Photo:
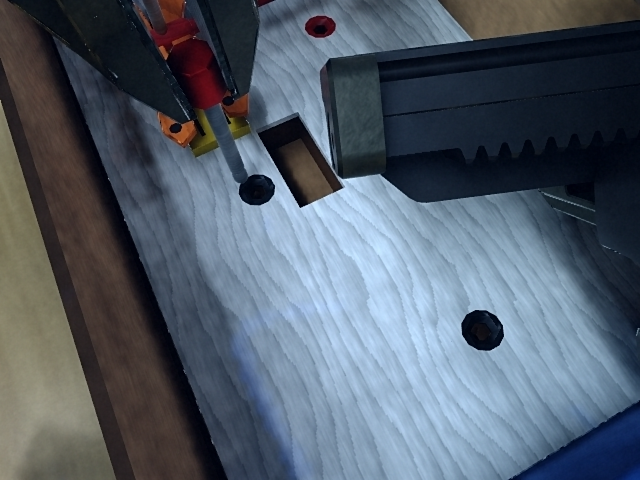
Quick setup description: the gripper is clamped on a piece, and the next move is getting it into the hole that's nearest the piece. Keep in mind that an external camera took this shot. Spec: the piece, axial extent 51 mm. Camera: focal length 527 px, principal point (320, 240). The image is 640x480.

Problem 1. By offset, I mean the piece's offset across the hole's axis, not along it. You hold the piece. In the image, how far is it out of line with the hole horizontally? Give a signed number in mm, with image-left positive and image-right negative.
+3.1 mm
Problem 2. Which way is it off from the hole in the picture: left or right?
Left
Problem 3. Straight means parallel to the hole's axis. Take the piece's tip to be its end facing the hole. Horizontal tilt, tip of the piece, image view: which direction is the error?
Right
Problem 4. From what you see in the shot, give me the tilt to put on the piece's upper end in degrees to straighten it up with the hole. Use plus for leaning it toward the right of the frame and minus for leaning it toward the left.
2.7°
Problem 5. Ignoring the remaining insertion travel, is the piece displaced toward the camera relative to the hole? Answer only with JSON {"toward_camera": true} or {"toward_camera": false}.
{"toward_camera": false}
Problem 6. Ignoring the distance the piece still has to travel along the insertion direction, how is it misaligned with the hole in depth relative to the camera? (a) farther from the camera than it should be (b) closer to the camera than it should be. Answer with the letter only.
a
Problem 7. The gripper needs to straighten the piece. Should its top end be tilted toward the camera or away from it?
away
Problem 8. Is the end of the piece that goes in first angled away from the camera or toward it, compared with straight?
away
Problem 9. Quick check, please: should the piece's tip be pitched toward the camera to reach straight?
Yes
